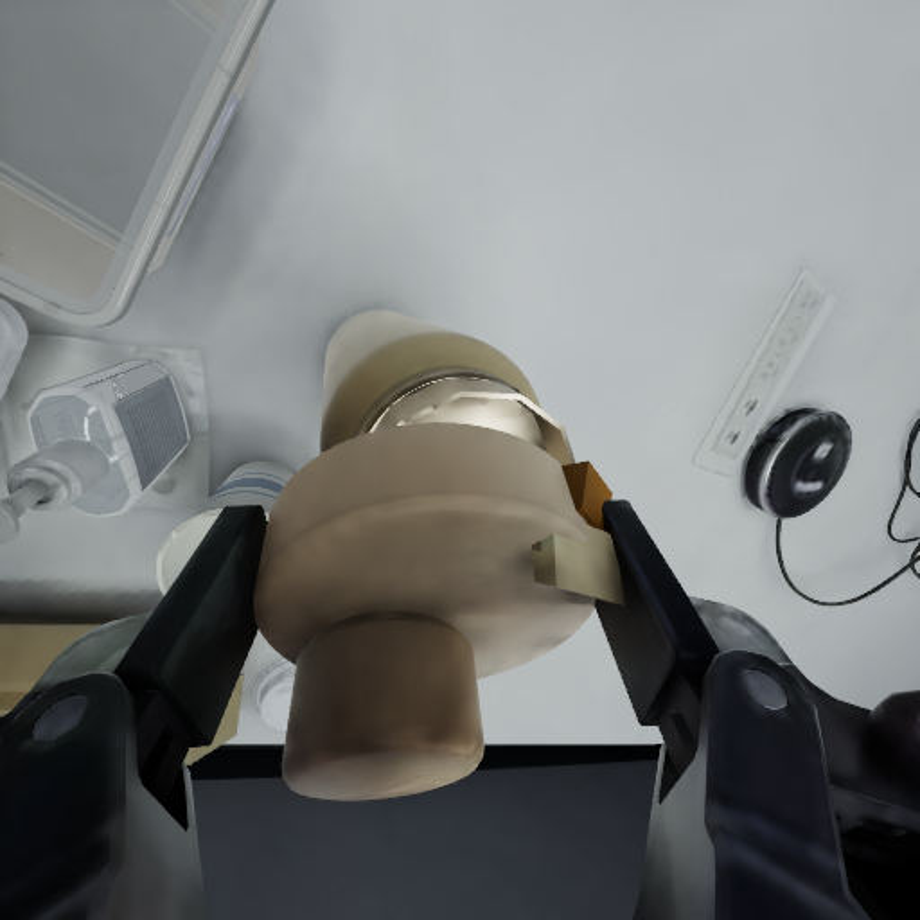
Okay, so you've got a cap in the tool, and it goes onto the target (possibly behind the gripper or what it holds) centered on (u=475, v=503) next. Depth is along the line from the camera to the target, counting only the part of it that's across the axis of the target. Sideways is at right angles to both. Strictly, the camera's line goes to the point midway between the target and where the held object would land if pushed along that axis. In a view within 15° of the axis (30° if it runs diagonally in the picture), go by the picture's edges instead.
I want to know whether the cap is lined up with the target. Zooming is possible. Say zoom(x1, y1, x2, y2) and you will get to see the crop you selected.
zoom(180, 270, 720, 810)
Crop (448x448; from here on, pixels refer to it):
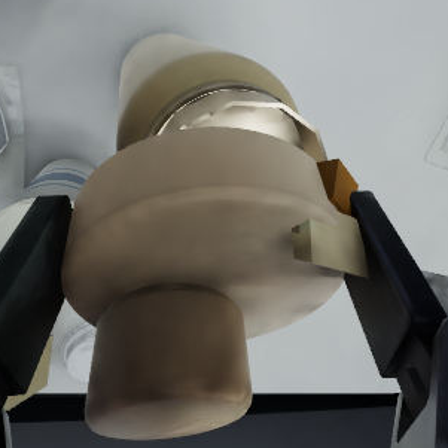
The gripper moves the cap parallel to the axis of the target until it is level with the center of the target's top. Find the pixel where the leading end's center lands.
[199, 203]
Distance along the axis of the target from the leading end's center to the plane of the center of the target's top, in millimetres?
13.9 mm
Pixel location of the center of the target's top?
[245, 193]
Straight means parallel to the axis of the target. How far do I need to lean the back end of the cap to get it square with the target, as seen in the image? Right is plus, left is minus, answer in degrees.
16°
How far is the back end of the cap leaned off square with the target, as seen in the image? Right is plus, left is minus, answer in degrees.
-16°
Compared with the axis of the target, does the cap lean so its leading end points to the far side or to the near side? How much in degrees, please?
Near side, 14°
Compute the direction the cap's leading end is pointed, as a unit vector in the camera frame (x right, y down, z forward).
[-0.12, -0.66, 0.75]
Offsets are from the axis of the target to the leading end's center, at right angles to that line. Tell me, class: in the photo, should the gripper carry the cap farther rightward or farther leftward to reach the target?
It should carry it farther rightward.
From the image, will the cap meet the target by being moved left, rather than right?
No
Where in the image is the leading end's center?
[208, 224]
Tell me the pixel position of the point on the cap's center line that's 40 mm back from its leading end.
[220, 371]
